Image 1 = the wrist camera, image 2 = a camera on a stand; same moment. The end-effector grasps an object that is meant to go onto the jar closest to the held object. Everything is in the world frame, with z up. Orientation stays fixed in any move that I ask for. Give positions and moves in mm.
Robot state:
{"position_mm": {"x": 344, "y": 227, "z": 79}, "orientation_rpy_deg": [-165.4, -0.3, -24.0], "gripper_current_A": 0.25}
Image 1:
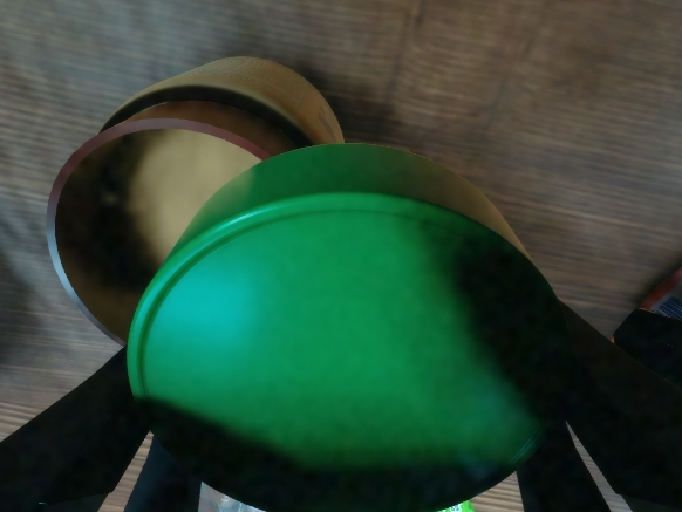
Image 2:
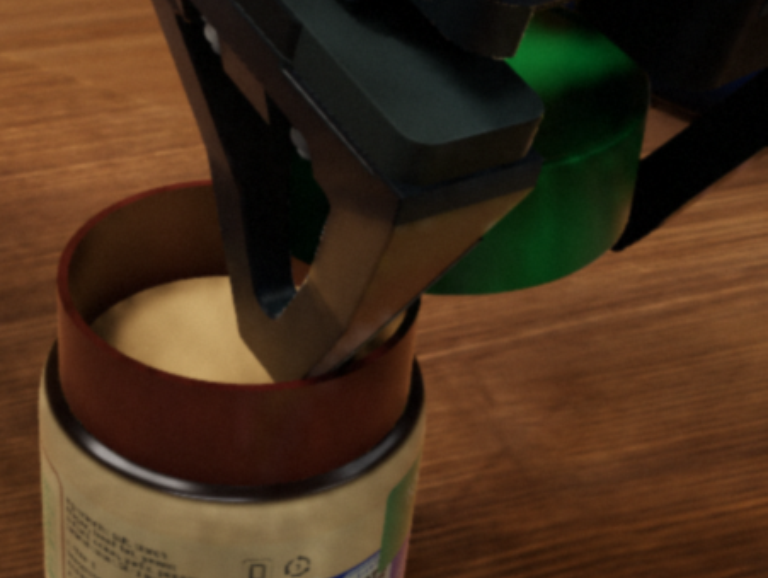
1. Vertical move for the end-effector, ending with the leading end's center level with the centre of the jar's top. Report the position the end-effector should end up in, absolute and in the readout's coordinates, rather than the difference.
{"x": 344, "y": 227, "z": 66}
